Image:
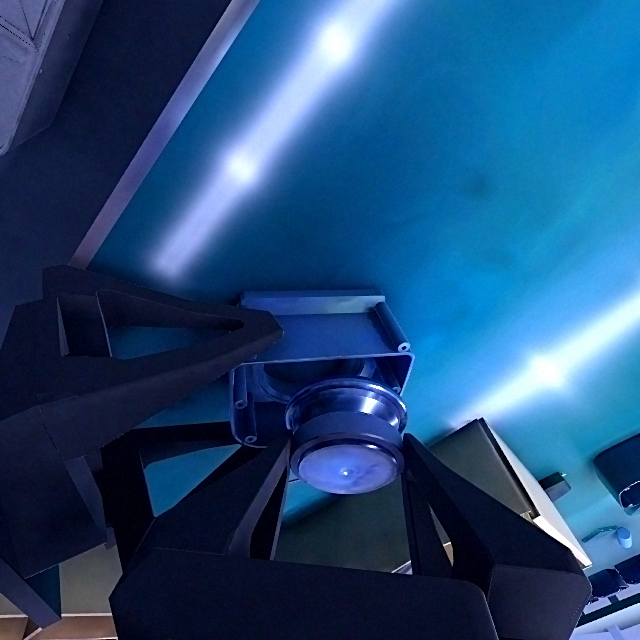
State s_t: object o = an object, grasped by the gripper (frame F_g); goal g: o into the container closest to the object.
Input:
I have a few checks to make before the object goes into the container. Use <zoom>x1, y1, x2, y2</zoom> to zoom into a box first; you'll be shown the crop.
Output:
<zoom>190, 220, 530, 560</zoom>
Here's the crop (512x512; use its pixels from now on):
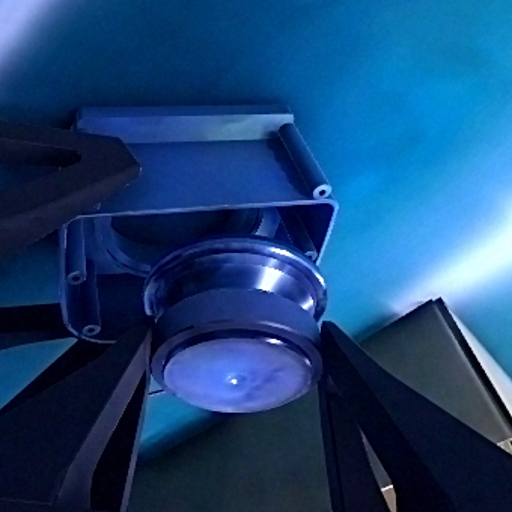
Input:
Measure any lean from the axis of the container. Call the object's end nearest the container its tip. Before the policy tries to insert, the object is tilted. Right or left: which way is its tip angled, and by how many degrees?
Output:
Right, 13 degrees
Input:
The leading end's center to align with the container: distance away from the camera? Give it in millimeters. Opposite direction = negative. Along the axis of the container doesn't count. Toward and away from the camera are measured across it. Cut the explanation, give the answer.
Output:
-1.9
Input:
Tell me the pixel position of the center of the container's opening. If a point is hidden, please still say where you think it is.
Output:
(196, 278)
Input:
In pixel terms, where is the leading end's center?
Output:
(233, 293)
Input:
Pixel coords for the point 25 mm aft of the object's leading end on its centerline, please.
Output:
(236, 374)
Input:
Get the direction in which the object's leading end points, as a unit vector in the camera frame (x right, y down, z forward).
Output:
[0.02, -0.64, 0.77]
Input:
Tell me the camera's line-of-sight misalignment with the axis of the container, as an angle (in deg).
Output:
53°
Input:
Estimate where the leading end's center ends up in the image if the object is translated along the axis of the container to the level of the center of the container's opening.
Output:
(227, 272)
